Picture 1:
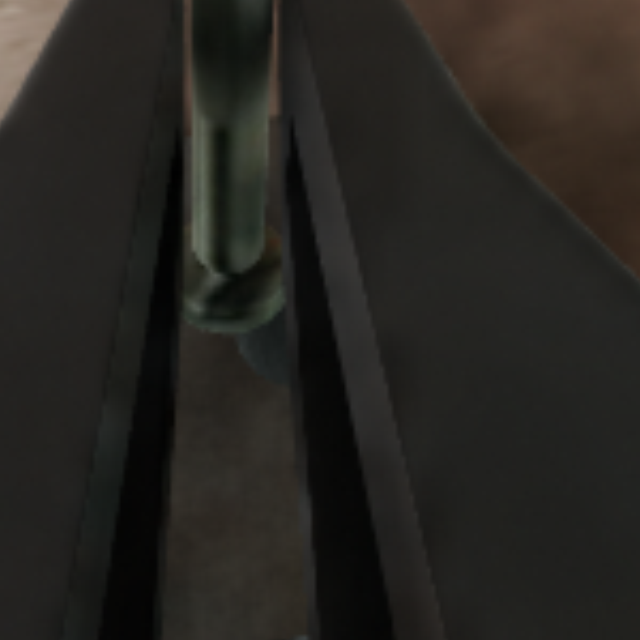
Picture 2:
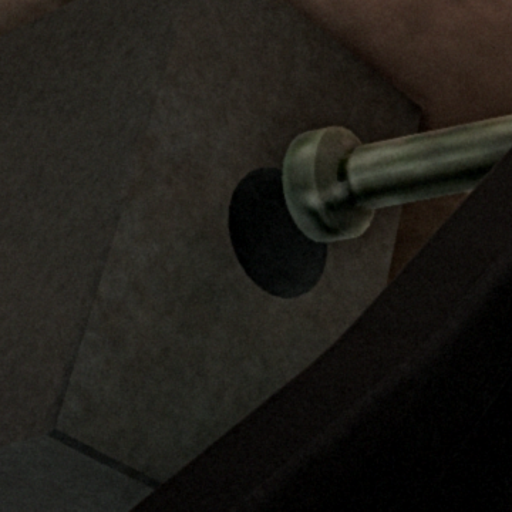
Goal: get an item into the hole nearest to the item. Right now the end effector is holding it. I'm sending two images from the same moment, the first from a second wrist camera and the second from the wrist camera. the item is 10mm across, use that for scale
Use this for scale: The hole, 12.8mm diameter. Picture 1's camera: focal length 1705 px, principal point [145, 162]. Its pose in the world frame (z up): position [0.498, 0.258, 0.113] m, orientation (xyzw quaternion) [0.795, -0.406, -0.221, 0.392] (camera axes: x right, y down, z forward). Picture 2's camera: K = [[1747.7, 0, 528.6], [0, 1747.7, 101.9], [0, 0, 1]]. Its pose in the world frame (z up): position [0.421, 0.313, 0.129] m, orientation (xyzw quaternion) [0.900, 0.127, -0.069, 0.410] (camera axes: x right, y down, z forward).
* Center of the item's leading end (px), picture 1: [227, 289]
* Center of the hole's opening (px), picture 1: [307, 323]
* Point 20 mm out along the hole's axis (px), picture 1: [270, 194]
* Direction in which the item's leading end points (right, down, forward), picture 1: [0.03, 0.64, 0.77]
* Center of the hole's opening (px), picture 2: [279, 232]
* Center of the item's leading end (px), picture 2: [308, 188]
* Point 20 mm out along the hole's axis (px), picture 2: [433, 180]
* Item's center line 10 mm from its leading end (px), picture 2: [402, 170]
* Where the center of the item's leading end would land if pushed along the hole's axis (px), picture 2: [234, 214]
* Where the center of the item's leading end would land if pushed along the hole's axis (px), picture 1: [247, 348]
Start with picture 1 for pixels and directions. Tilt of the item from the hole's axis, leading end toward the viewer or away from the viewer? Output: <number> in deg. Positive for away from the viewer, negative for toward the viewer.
0
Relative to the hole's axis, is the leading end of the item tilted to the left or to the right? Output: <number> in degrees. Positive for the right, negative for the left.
-12
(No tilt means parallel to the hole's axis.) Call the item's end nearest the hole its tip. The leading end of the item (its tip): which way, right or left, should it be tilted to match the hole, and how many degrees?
Right, 12°
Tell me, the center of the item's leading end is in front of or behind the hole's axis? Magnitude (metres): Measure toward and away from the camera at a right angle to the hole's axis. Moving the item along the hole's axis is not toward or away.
0.0006 m in front
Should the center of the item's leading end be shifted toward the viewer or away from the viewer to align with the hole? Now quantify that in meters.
0.0006 m away
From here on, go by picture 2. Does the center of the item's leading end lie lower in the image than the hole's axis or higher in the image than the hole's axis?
Higher
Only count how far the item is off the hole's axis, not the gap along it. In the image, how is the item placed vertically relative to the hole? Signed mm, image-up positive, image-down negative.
+3.0 mm
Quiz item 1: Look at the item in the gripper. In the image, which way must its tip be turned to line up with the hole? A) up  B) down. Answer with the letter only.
B
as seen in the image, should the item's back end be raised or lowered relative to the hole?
it should be raised.
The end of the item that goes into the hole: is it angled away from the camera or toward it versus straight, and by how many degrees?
Toward the camera, 9°
